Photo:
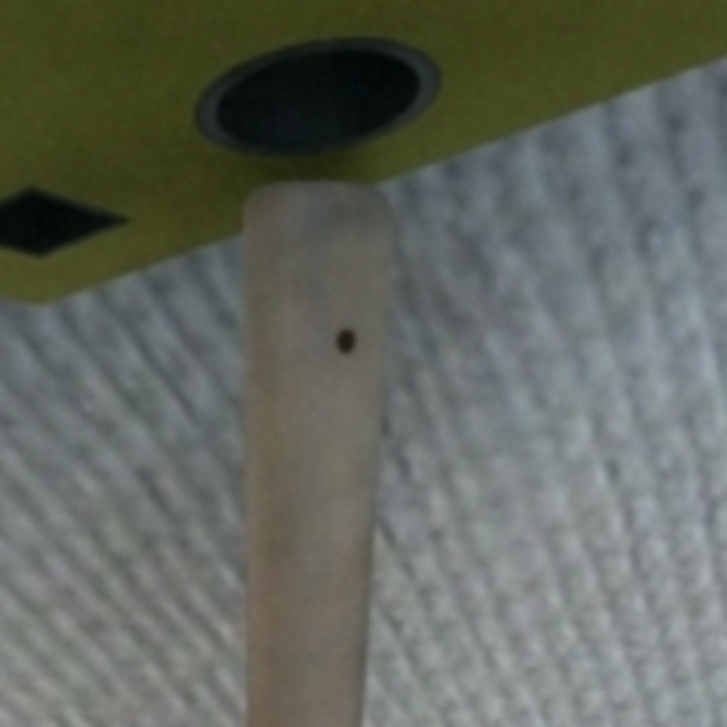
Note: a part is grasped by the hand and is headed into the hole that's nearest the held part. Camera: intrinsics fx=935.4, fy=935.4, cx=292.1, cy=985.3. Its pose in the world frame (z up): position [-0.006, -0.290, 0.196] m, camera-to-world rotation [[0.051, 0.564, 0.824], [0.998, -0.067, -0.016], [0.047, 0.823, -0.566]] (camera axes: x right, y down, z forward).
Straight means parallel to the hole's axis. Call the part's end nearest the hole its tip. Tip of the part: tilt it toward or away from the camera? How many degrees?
Away, 9.2°
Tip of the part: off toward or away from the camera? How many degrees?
Toward, 9.2°
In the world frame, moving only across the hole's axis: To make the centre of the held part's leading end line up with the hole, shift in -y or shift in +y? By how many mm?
-y, 0.2 mm
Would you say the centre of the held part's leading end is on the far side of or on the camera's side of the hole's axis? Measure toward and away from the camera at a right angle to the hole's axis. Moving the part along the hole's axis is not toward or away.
far side
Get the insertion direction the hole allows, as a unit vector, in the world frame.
[-0.85, -0.03, -0.53]
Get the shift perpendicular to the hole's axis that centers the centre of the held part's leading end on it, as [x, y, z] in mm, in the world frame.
[-4.8, -0.2, 7.8]
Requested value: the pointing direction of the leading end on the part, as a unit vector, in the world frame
[-0.92, 0.08, -0.37]
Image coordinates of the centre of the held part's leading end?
(319, 187)
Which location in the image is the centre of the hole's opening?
(317, 103)
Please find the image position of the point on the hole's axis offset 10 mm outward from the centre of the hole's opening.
(327, 239)
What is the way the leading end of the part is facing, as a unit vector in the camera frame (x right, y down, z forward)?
[0.02, -0.83, -0.55]
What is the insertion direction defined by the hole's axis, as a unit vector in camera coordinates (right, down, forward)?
[-0.10, -0.91, -0.40]
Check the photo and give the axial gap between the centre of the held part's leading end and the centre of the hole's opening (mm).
3.3 mm
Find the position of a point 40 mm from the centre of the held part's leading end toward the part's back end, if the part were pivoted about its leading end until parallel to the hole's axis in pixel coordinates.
(350, 609)
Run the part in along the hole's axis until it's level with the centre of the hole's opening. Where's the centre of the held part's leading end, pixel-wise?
(316, 145)
